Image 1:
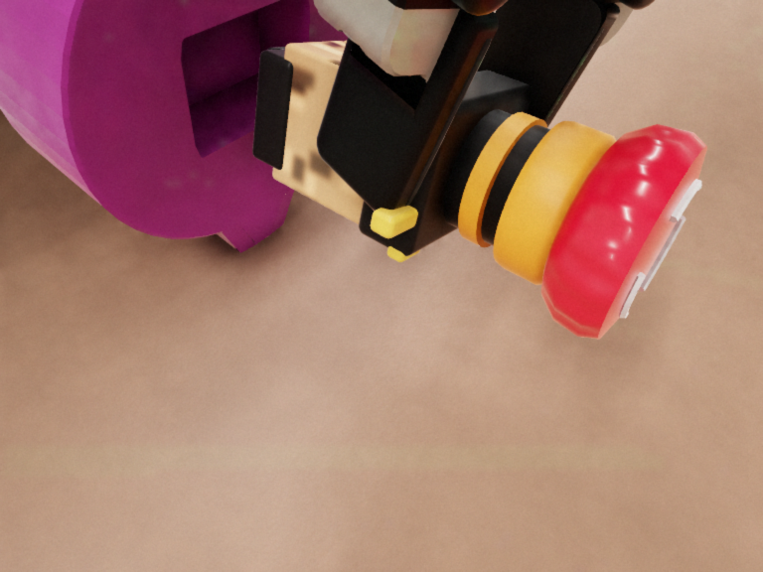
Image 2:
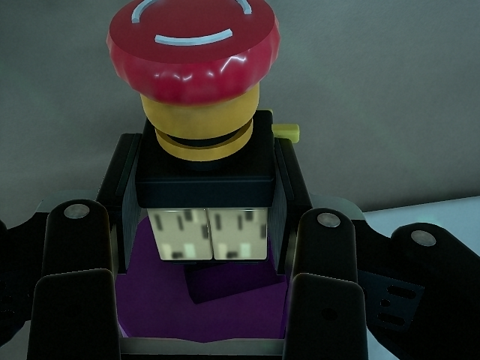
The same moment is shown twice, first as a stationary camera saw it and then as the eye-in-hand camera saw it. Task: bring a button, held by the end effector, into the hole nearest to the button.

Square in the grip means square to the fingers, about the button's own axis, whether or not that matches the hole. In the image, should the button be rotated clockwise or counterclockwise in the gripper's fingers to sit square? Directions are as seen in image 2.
counterclockwise
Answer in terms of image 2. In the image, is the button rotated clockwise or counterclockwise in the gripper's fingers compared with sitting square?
clockwise
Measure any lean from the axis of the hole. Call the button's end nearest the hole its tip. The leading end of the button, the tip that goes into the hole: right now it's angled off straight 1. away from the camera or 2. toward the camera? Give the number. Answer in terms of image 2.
1
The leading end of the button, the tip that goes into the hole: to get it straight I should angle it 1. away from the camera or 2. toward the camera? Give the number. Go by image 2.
2
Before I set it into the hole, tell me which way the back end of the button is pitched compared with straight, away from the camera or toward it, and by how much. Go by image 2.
Toward the camera by 7°
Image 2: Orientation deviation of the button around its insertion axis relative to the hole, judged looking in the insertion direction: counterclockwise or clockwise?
clockwise
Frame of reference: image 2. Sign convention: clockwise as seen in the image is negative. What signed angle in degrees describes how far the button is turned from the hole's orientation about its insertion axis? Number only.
-17
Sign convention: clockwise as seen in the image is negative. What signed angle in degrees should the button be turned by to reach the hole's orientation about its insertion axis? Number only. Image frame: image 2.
17
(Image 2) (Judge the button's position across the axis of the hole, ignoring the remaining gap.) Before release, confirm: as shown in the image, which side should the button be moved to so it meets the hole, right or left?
Right
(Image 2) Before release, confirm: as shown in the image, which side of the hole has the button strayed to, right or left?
Left
